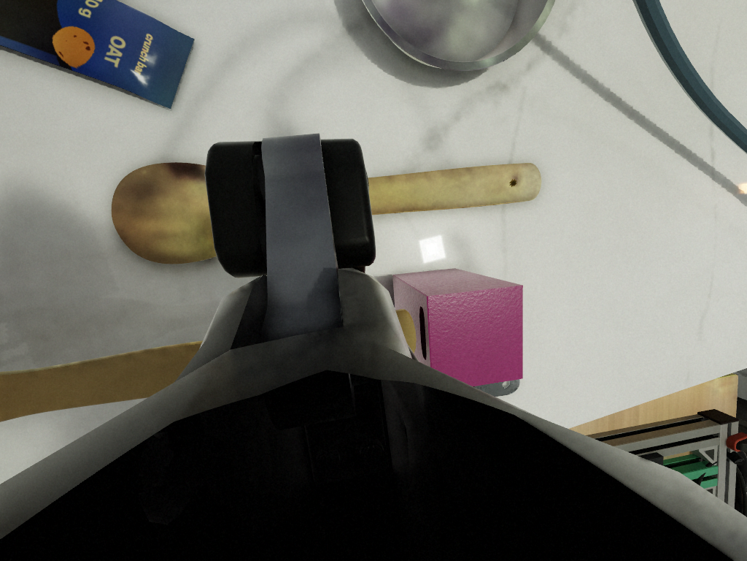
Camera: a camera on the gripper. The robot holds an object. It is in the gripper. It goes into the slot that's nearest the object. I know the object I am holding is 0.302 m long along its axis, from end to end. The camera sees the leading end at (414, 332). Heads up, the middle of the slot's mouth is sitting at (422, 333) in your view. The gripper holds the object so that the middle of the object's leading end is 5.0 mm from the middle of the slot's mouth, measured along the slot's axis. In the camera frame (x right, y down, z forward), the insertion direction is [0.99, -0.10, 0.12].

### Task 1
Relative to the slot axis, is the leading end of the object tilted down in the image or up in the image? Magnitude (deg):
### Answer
up, 1°

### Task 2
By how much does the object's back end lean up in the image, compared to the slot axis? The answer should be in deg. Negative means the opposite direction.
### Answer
-1

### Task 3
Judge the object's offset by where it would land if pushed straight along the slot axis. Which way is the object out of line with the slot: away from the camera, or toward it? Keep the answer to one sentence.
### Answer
It is out of line toward the camera.

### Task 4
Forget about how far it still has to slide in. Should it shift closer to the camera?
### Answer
No

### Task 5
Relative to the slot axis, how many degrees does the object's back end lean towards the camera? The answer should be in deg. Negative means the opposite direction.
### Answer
-2
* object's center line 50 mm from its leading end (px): (312, 348)
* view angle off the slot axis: 75°
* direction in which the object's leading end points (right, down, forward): [0.99, -0.13, 0.09]
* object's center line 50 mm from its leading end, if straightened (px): (312, 346)
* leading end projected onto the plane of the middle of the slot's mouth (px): (424, 331)
